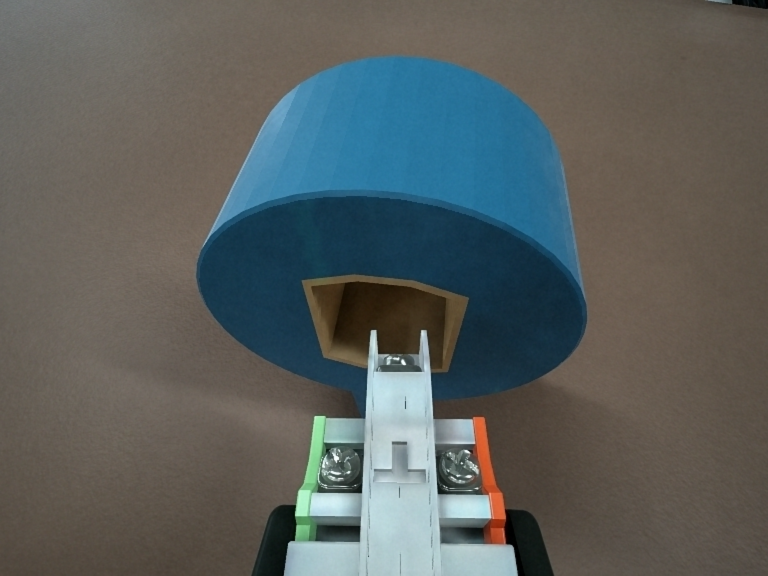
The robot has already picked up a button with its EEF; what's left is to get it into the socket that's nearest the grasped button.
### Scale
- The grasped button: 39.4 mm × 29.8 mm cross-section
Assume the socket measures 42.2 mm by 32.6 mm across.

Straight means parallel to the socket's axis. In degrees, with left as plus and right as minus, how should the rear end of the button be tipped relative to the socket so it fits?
+6°
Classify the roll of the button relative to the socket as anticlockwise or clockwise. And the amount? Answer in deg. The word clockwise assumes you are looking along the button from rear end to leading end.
1° anticlockwise
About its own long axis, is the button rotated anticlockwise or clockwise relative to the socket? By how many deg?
1° anticlockwise
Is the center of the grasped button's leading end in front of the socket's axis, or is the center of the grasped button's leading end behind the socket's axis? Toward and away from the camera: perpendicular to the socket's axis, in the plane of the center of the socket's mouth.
In front
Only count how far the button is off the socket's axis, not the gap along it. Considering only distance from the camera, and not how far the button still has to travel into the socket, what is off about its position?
It is too close to the camera
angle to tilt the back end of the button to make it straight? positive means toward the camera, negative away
-4°
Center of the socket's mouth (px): (384, 332)
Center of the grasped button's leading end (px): (398, 369)
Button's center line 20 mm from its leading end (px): (398, 465)
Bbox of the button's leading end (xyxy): [370, 326, 426, 401]
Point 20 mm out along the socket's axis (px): (372, 410)
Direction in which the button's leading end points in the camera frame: [0.02, -0.78, 0.63]
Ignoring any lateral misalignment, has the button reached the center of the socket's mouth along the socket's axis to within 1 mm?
No
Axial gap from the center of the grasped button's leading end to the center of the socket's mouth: 13.0 mm
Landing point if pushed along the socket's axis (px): (404, 318)
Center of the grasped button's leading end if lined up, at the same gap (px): (377, 380)
